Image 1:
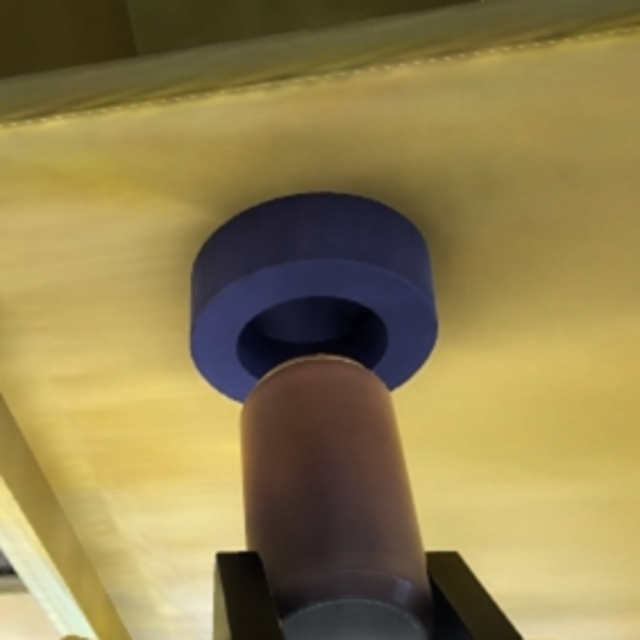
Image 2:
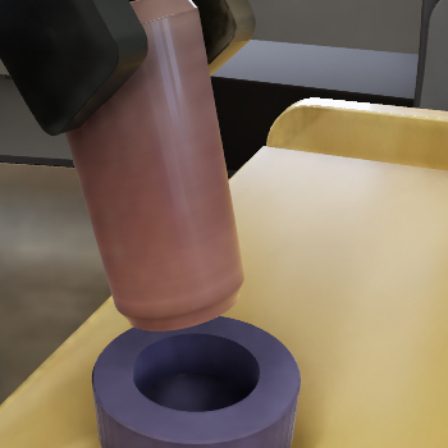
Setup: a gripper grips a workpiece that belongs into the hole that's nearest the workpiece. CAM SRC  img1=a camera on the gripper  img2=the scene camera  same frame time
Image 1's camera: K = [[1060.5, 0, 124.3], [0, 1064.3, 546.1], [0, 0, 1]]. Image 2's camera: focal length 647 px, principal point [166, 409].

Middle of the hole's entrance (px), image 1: [311, 346]
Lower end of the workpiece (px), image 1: [314, 406]
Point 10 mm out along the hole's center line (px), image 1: [313, 389]
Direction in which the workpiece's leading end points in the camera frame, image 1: [0.04, -0.74, 0.67]
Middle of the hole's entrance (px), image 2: [195, 369]
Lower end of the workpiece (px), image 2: [183, 305]
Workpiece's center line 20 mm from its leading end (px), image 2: [161, 210]
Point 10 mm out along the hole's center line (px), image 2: [195, 332]
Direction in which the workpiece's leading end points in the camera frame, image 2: [0.23, 0.83, 0.50]
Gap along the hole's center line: 0.0159 m
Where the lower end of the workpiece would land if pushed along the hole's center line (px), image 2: [183, 366]
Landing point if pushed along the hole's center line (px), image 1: [311, 336]
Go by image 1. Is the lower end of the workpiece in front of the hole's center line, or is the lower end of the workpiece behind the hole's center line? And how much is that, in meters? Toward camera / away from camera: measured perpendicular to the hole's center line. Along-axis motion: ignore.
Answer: In front, 0.0030 m
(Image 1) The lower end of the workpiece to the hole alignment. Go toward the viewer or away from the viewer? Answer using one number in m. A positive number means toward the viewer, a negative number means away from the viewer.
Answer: -0.0030
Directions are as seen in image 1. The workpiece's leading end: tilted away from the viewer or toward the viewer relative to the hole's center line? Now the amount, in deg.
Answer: Away, 15°
